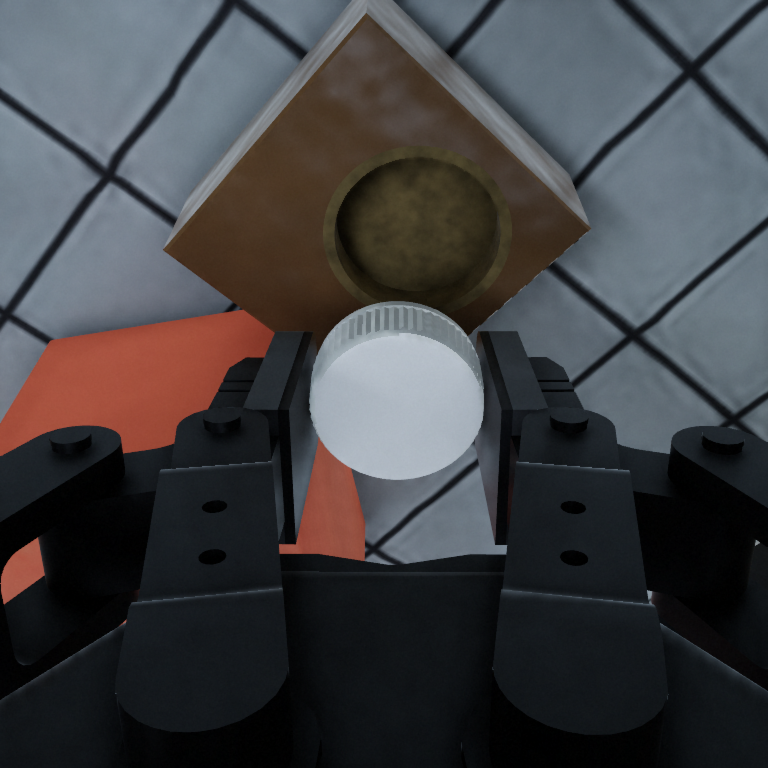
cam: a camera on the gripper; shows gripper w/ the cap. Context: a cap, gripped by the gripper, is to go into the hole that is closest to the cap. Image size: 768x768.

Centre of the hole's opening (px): x=417, y=237
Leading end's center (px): x=397, y=375
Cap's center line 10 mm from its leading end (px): x=397, y=404
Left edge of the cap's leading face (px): x=314, y=377
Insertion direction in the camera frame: [0.01, -0.57, 0.82]
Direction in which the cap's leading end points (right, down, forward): [0.01, -0.48, 0.88]
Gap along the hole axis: 21.1 mm
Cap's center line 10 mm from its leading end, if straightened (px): x=397, y=409
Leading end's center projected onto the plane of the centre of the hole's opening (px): x=397, y=314
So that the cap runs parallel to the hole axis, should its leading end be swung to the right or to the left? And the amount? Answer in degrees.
0 degrees
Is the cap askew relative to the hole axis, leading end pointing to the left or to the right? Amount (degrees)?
0 degrees
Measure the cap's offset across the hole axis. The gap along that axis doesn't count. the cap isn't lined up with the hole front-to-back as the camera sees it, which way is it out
back, away from the camera
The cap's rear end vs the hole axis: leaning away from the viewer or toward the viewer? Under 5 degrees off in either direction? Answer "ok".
Toward
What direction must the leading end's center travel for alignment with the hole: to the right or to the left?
Right
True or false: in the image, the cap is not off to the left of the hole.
False
